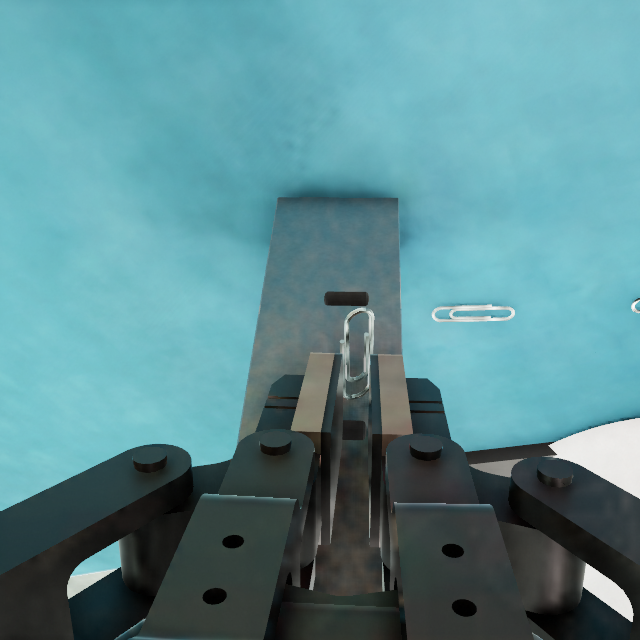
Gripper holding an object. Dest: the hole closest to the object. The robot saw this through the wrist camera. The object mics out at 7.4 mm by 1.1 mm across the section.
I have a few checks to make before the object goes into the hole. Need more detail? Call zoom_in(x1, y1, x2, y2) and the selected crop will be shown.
zoom_in(280, 300, 460, 480)
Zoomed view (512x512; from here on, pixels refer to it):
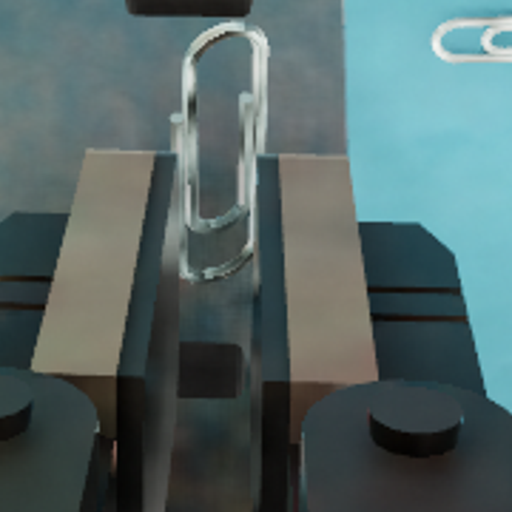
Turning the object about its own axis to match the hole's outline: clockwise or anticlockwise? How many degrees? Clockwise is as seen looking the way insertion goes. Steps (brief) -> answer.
Across its leading end, its midline runs from (183, 288) to (253, 267)
Matched to the hole, that would run from (180, 277) to (255, 279)
So it's rolled about 23° anticlockwise
Answer: 23 degrees clockwise
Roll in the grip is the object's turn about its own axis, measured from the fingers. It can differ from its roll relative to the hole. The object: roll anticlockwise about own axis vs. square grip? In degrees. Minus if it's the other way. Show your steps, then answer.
Across its leading end, its midline runs from (183, 288) to (253, 267)
Square in the fingers, that would run from (180, 277) to (255, 279)
So it's rolled about 23° anticlockwise
Answer: 23
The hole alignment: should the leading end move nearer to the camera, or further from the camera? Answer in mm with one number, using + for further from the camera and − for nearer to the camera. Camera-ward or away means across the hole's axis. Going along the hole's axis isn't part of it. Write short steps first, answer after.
Leading end at (218, 278), hole at (170, 369)
Gap along the axis ≈ 2.2 mm
Pushed straight in, it lands at (218, 295)
Its miss has a component of 73.5 px further from the camera
Scale that way ≈ 10.26 px/mm
Offset = 73.5 / 10.26 = 7.2 mm
Answer: -7.2
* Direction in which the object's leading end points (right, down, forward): [0.03, 0.70, 0.72]
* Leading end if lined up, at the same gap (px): (170, 352)
